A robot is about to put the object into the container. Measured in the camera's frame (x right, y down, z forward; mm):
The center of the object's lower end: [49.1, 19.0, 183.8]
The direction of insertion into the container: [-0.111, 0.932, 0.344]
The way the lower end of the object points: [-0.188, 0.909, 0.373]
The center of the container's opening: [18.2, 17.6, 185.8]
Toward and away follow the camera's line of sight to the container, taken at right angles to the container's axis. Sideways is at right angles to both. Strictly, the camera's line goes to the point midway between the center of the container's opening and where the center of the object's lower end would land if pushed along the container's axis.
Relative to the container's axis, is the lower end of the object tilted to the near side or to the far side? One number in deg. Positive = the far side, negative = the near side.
1
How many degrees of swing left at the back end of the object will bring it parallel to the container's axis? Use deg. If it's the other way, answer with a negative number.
5
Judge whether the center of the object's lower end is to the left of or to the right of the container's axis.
right
